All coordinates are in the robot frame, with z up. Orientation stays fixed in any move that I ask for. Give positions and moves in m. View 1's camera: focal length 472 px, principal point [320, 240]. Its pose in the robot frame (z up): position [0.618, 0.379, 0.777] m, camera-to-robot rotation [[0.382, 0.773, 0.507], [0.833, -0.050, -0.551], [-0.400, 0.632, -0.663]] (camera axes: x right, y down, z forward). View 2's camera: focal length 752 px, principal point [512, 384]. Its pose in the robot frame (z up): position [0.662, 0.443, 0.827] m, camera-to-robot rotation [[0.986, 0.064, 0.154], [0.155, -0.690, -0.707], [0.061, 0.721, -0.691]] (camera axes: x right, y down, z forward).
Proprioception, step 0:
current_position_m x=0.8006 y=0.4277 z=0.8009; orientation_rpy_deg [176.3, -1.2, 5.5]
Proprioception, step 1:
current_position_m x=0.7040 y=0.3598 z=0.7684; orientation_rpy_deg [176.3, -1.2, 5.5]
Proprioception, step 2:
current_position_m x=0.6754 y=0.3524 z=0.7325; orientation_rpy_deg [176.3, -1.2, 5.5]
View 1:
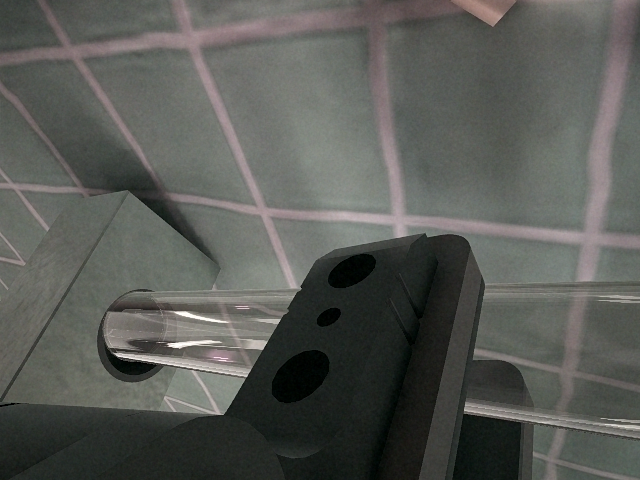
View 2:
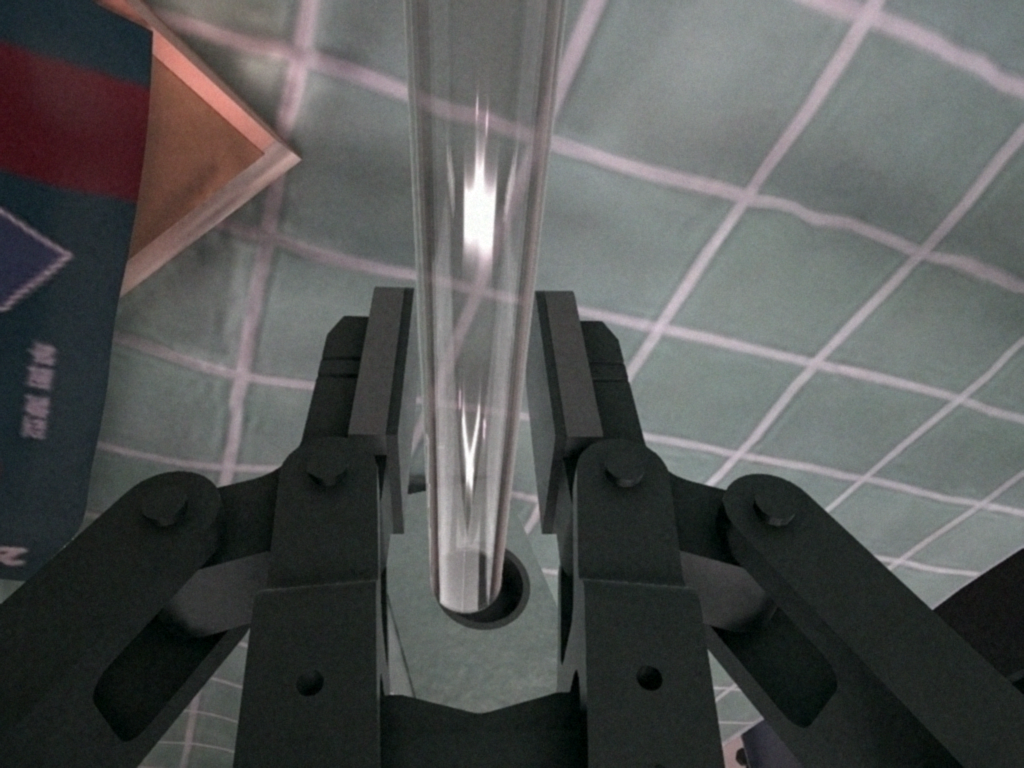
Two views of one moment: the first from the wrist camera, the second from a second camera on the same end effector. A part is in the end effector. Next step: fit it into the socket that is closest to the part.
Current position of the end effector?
x=0.6754 y=0.3524 z=0.7325
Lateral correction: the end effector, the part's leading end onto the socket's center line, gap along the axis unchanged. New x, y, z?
x=0.6802 y=0.3524 z=0.7320
